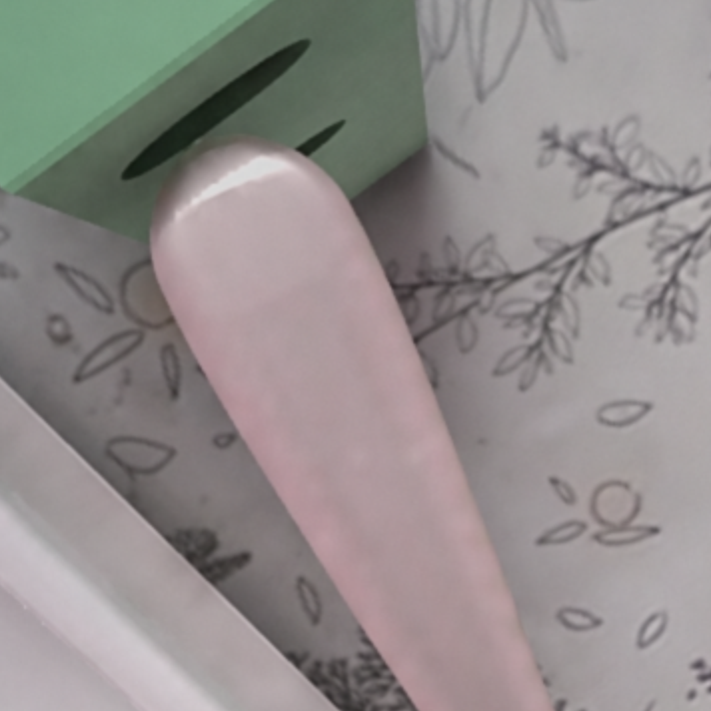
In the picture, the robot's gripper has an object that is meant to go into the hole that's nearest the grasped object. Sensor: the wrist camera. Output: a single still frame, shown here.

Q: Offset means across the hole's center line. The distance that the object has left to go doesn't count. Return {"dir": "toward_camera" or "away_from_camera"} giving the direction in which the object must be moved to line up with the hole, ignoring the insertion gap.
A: {"dir": "away_from_camera"}
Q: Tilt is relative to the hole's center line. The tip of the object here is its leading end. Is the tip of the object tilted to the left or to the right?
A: The tip is tilted to the right.
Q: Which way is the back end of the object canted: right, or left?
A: It's canted left.
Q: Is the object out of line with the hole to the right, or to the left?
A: left
